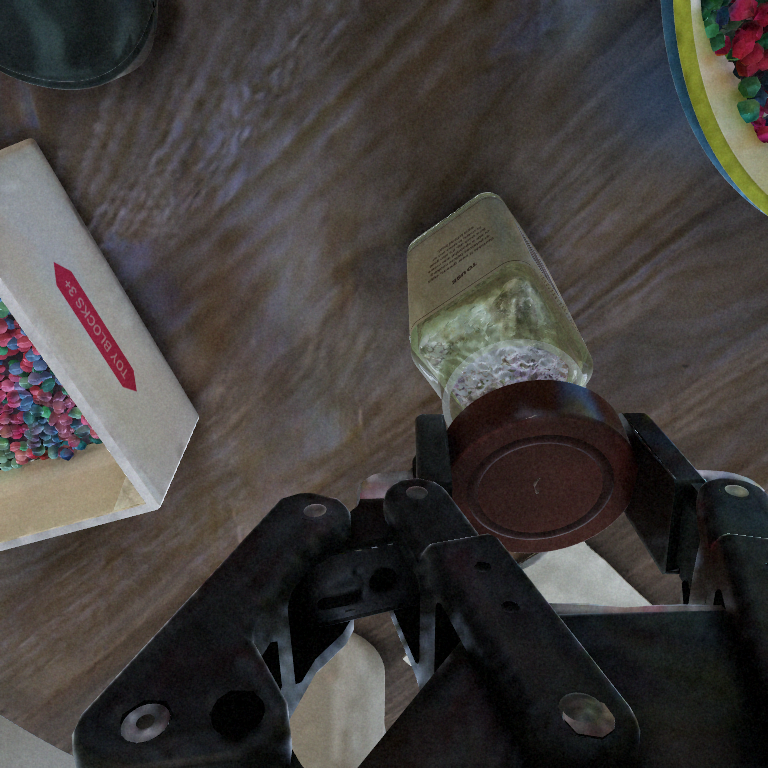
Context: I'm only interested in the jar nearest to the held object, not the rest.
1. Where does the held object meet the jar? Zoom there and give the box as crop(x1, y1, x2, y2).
crop(330, 200, 680, 550)
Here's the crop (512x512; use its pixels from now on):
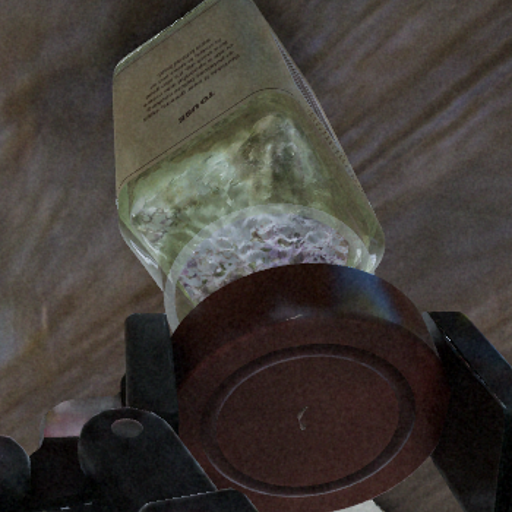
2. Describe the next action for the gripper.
Tilt the held object's back end 4° nearer to the camera, pivoting on its leading end. Shift the held object 1.9 mm nearer to the camera. Then slide it straight on.
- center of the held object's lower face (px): [293, 371]
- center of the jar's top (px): [269, 295]
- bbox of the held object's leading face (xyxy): [161, 262, 430, 463]
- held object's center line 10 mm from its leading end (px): [303, 414]
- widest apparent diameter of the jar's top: 212 px
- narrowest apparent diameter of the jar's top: 170 px
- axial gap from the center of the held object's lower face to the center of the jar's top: 20.2 mm
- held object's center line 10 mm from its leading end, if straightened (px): [304, 410]
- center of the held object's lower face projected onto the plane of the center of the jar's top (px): [274, 303]
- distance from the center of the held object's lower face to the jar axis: 2.0 mm
